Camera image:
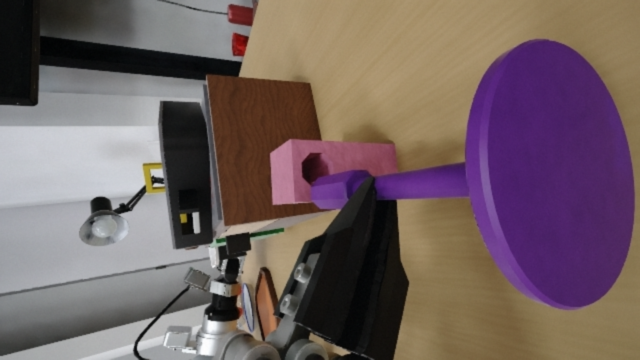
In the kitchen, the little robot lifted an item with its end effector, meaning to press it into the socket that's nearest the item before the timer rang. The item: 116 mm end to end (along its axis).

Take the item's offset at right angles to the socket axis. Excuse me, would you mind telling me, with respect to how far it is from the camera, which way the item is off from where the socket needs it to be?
Too near the camera

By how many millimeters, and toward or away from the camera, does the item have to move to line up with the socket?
4.5 mm away from the camera.

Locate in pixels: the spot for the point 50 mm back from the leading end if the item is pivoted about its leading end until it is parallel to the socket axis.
(378, 185)

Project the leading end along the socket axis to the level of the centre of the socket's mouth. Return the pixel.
(317, 194)

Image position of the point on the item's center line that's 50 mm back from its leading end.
(375, 188)

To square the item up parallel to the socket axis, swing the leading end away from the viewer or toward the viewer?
Toward

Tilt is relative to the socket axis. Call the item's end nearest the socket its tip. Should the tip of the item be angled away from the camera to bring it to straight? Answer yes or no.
no

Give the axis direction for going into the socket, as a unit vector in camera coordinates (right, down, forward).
[-0.43, 0.11, 0.89]

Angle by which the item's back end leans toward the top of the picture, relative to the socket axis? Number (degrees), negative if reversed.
-1

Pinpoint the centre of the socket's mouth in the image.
(318, 169)

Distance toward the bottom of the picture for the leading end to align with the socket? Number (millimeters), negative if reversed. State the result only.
-14.4

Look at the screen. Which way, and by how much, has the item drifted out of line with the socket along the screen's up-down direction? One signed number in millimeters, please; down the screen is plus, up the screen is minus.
+14.4 mm

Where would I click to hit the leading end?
(324, 192)
